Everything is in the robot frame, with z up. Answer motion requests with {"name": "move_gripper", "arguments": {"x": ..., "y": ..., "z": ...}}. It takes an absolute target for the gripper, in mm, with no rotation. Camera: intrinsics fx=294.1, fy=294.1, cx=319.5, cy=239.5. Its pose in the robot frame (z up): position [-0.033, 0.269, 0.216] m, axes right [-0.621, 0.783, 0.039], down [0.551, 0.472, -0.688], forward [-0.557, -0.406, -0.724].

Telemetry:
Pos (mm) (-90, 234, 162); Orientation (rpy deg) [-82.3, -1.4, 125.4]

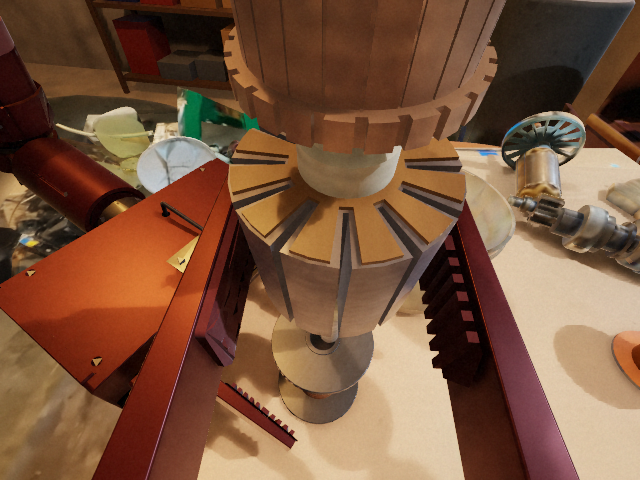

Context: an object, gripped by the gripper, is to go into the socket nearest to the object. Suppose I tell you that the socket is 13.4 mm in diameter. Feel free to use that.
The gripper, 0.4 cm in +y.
{"name": "move_gripper", "arguments": {"x": -90, "y": 238, "z": 162}}
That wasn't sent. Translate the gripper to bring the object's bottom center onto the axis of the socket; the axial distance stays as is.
{"name": "move_gripper", "arguments": {"x": -87, "y": 232, "z": 162}}
